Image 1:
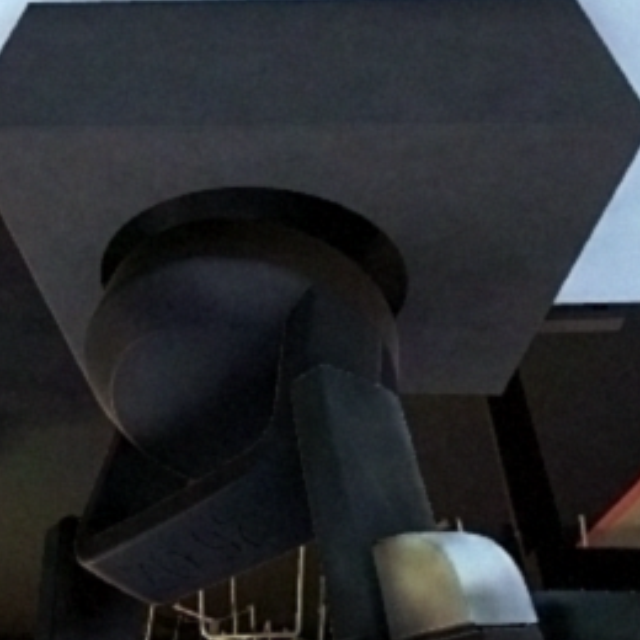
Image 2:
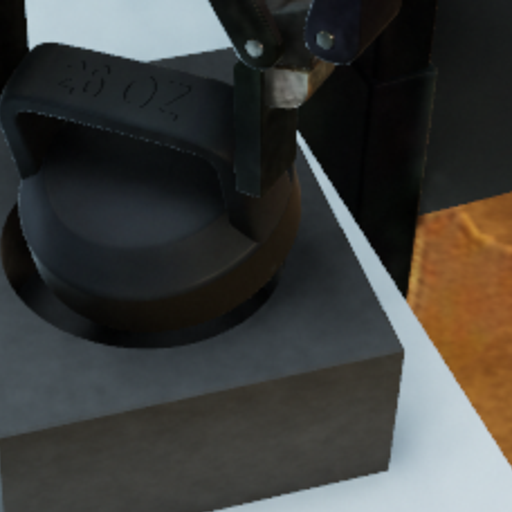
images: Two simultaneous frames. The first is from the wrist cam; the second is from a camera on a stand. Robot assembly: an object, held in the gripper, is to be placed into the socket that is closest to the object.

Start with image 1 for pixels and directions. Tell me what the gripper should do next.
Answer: Swing the object's tail end 7 deg right and 14 deg to the far side, pivoting on its leading end. Shift the object 6.0 mm to the near side. Then slide it straight in.
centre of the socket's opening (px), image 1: [253, 293]
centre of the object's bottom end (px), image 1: [246, 339]
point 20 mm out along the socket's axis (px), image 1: [249, 362]
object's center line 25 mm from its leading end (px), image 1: [228, 418]
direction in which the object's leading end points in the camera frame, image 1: [0.16, -0.54, 0.83]
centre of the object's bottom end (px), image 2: [166, 217]
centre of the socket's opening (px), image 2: [144, 245]
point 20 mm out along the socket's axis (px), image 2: [144, 191]
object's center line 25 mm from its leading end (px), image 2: [146, 161]
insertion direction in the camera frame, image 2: [-0.06, 0.64, 0.77]
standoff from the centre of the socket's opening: 10.2 mm
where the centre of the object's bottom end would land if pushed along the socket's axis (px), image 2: [165, 245]
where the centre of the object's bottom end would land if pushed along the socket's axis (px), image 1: [248, 305]
